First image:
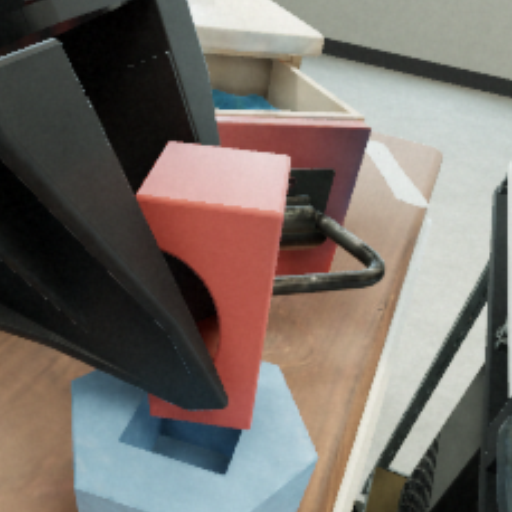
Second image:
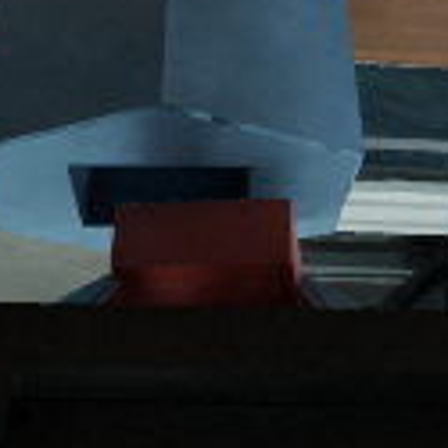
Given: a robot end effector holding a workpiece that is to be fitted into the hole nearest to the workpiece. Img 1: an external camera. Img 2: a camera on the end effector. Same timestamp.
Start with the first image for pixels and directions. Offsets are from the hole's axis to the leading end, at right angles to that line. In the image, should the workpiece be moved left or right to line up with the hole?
Left

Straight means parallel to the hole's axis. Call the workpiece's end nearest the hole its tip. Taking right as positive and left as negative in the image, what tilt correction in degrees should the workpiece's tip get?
-3°

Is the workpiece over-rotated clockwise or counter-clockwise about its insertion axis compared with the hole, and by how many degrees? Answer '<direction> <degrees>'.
counter-clockwise 9

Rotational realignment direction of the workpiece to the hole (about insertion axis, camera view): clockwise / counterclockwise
clockwise

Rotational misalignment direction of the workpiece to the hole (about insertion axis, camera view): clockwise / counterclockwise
counterclockwise

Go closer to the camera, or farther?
Closer.

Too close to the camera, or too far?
Too far.

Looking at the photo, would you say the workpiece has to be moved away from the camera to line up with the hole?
No
